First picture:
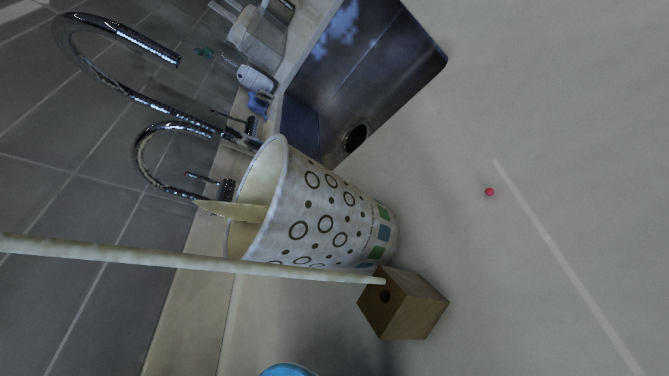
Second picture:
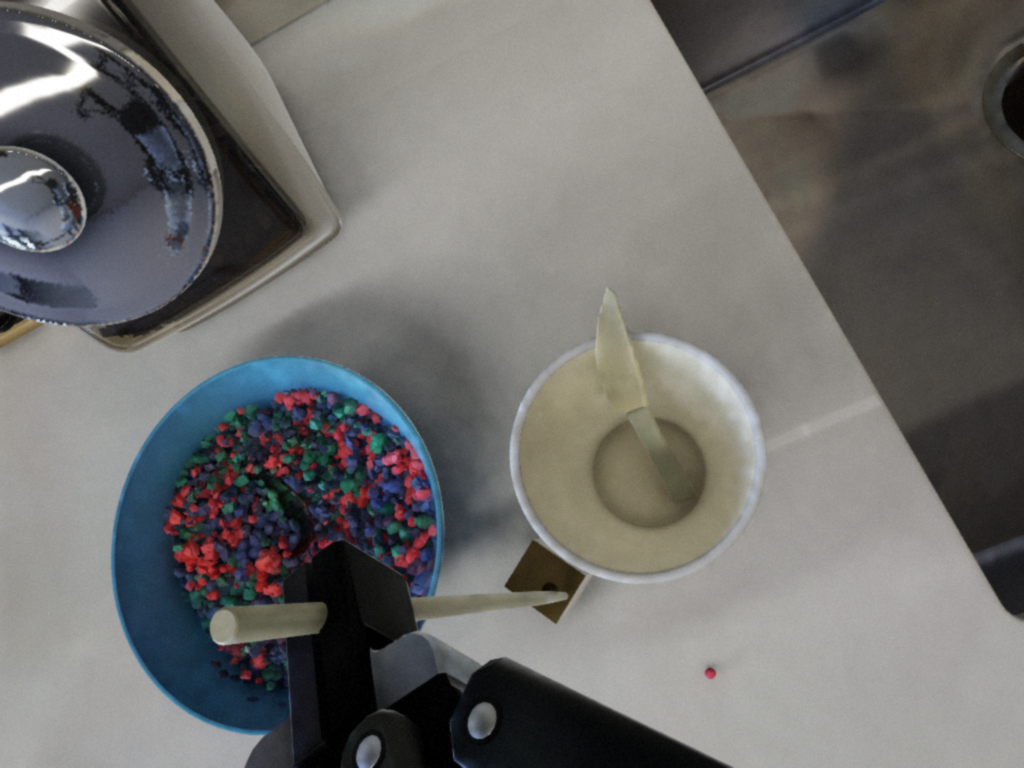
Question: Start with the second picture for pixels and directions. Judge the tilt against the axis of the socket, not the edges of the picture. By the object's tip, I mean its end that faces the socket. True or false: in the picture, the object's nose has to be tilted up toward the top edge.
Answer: True
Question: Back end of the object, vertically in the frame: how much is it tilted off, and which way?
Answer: 5°, up
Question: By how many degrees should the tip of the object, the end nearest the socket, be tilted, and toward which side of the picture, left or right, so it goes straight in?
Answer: 3° to the left
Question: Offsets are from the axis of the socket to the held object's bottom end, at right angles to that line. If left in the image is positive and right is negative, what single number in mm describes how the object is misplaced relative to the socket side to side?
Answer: -7.4 mm
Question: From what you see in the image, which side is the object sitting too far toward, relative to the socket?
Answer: The right
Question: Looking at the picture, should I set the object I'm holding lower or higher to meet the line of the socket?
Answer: higher
